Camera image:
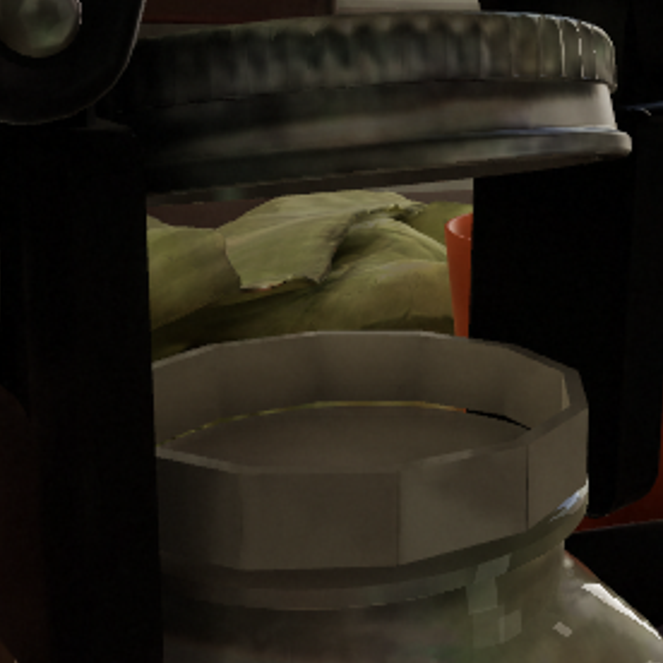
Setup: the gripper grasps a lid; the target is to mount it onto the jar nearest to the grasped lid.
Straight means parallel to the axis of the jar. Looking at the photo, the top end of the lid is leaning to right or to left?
left
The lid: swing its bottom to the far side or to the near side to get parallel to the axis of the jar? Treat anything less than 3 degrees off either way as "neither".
Far side
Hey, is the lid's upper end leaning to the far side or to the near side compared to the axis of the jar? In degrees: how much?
Far side, 9.0 degrees
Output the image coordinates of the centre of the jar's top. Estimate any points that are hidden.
(349, 388)
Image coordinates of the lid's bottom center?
(348, 186)
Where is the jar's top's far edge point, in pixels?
(349, 330)
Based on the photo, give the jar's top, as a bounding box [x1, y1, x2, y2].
[91, 330, 586, 474]
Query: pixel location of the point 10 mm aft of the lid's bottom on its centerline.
(335, 58)
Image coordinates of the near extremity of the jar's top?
(350, 474)
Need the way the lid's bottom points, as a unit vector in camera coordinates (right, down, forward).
[0.09, 1.00, 0.03]
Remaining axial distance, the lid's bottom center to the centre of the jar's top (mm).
16.2 mm
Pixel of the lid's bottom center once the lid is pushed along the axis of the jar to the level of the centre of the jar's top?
(349, 387)
